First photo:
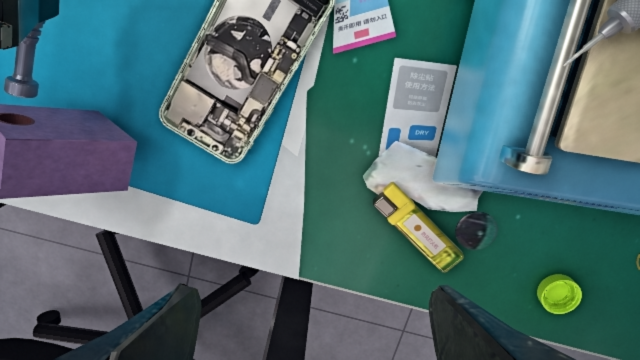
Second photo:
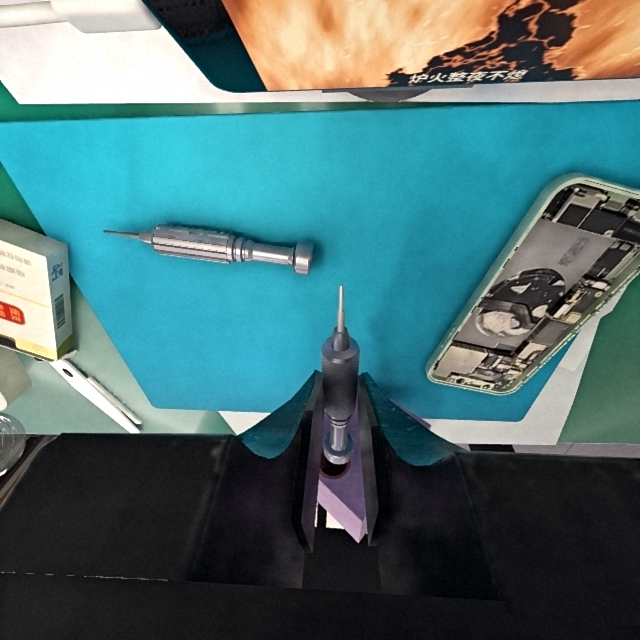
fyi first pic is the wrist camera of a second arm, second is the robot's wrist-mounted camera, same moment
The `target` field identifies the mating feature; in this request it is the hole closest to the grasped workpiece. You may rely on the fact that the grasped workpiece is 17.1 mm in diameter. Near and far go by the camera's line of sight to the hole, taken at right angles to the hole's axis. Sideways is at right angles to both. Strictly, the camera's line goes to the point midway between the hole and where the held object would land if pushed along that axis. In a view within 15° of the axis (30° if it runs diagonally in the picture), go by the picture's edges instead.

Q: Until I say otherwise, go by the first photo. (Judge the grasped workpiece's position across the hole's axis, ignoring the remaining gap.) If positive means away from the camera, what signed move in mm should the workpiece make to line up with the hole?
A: +3.5 mm
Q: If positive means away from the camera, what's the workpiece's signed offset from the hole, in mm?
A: -3.5 mm
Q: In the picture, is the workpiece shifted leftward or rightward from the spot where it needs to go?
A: It's shifted rightward.
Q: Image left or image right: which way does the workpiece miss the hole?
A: Image right
